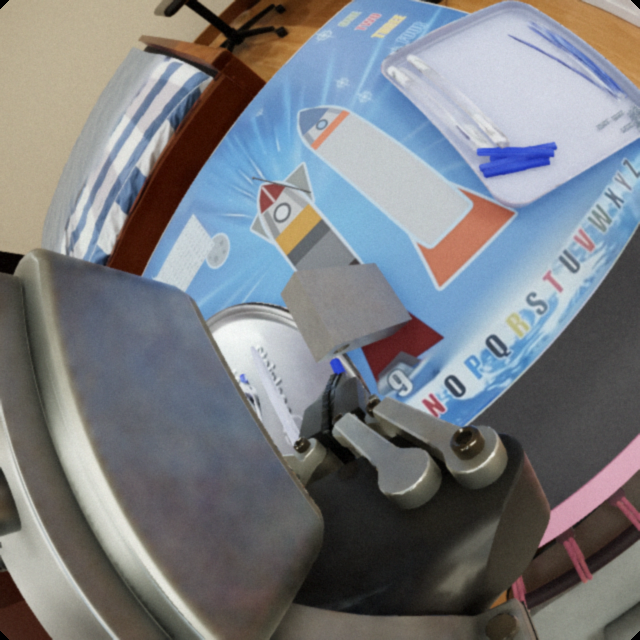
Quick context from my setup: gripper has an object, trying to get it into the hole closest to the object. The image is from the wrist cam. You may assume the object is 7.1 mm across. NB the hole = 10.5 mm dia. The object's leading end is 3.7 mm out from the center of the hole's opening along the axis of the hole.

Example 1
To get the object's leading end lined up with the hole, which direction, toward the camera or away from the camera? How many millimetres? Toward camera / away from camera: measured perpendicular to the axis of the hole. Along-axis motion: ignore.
Hard to tell from this view: somewhere between 3 mm toward and 10 mm away. A closer look or another angle would help.
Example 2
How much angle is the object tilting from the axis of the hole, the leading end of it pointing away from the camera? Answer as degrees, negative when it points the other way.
14
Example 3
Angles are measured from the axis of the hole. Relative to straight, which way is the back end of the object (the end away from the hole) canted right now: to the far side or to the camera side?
Camera side
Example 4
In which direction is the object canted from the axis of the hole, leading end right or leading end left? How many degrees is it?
2° right
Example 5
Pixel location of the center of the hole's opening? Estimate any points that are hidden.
(341, 349)
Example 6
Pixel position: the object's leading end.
(333, 359)
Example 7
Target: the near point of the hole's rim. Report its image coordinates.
(340, 347)
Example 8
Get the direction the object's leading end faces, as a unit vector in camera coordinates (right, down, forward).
[-0.38, -0.75, 0.53]
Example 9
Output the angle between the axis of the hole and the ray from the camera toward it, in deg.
78
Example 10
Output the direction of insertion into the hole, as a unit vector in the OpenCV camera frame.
[-0.46, -0.83, 0.31]
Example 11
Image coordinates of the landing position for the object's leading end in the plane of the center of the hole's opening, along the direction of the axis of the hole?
(330, 354)
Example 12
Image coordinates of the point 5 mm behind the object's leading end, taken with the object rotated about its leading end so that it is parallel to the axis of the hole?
(338, 367)
